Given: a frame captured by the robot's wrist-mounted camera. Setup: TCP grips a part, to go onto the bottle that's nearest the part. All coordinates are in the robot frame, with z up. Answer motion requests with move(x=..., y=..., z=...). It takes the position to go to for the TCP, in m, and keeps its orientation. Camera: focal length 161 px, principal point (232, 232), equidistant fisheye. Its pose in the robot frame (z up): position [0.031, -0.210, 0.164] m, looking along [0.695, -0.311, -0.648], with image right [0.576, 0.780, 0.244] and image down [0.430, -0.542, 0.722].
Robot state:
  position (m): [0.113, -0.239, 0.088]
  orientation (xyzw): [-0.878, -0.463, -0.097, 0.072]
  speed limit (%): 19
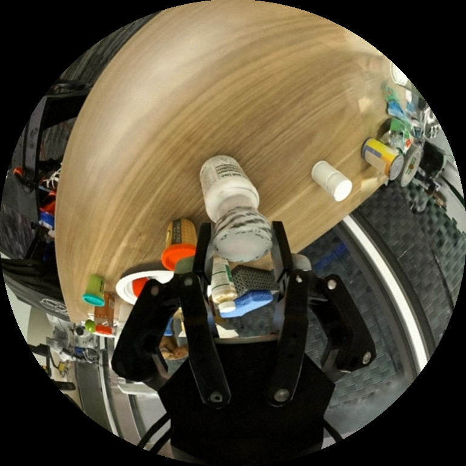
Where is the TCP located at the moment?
[0.113, -0.239, 0.088]

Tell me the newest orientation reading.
[-0.878, -0.463, -0.097, 0.072]

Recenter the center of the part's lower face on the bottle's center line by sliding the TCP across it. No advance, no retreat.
move(x=0.114, y=-0.239, z=0.088)
